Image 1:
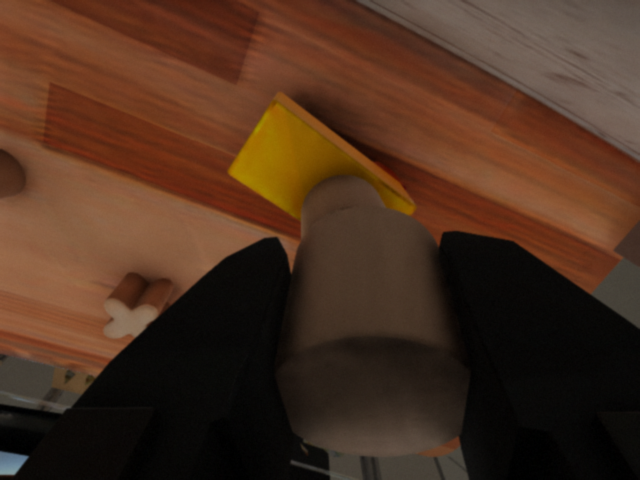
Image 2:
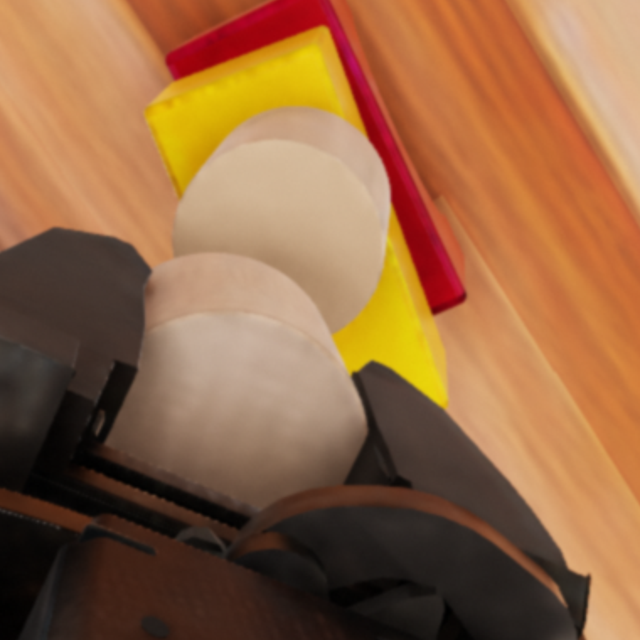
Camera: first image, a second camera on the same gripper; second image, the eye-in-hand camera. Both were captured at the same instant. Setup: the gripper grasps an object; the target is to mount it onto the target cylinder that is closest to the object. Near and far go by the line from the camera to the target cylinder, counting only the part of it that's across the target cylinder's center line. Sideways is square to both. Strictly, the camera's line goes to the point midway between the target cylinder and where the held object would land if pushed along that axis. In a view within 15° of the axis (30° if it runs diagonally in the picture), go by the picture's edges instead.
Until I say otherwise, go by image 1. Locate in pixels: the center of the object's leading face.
(366, 267)

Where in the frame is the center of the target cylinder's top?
(352, 255)

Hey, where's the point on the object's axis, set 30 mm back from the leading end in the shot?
(371, 406)

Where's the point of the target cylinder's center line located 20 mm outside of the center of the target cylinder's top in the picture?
(363, 297)

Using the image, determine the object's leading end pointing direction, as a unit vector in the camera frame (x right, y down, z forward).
[0.08, -0.57, 0.82]

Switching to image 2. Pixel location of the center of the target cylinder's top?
(277, 246)

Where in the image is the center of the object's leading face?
(212, 372)

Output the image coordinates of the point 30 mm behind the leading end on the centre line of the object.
(223, 455)

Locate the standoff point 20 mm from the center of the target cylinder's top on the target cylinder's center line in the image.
(260, 287)

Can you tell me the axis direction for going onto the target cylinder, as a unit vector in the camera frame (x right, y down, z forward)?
[0.08, -0.35, 0.93]

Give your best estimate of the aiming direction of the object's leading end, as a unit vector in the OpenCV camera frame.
[-0.10, -0.30, 0.95]

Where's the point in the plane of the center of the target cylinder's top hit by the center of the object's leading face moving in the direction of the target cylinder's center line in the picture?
(238, 314)

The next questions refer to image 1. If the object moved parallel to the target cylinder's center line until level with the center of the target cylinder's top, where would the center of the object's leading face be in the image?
(351, 219)

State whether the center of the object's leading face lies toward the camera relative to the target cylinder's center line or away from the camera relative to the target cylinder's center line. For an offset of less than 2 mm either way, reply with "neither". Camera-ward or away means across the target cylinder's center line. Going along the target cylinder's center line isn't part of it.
Toward

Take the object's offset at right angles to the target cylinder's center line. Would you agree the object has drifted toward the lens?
Yes

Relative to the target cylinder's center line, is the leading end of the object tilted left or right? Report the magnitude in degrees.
Right, 9°

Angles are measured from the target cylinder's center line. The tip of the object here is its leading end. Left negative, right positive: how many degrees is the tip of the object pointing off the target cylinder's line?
9°

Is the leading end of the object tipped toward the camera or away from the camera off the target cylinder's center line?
Toward
